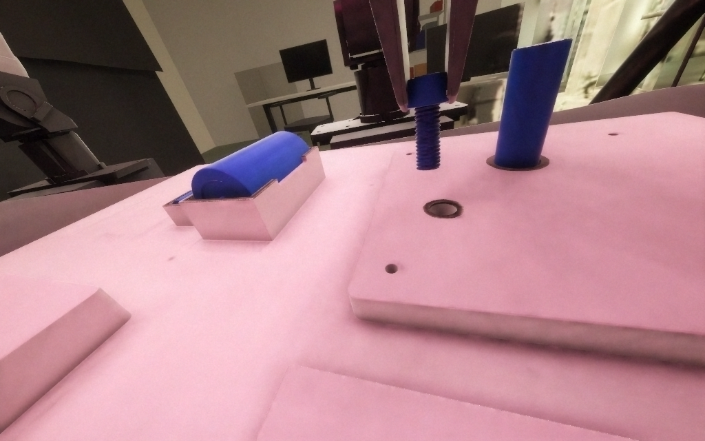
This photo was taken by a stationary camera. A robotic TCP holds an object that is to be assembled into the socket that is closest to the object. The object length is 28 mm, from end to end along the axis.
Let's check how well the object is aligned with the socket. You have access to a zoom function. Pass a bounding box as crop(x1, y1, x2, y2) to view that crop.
crop(340, 50, 550, 260)
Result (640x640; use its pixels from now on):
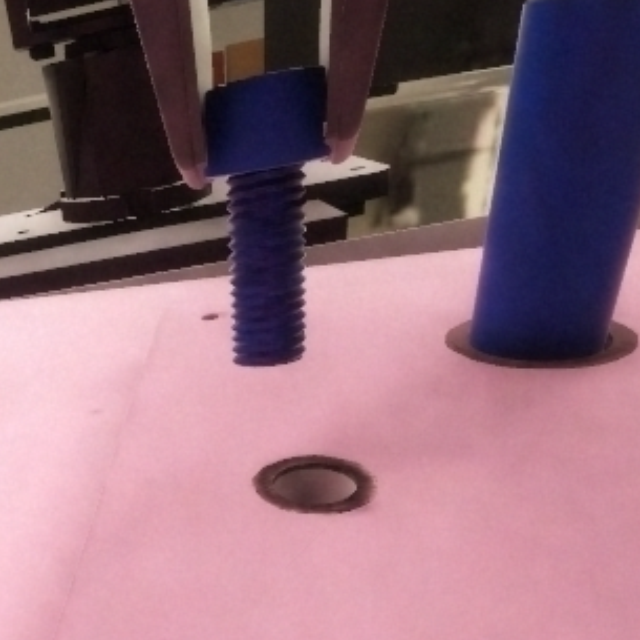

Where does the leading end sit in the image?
[268, 359]

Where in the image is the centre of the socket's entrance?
[314, 482]

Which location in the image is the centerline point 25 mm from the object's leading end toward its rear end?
[264, 115]

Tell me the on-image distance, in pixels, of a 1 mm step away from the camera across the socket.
4.7

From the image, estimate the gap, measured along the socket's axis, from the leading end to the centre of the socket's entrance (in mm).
11.0 mm

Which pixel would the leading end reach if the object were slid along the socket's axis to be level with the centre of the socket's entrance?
[268, 442]

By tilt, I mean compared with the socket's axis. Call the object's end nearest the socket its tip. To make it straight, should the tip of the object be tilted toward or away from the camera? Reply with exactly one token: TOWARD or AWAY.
AWAY

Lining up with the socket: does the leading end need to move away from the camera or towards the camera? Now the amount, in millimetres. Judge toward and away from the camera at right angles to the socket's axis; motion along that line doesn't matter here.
Towards, 9.8 mm

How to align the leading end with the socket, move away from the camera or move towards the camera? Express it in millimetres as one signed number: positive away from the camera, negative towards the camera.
-9.8

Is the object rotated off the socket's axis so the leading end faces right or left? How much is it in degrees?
Right, 1°
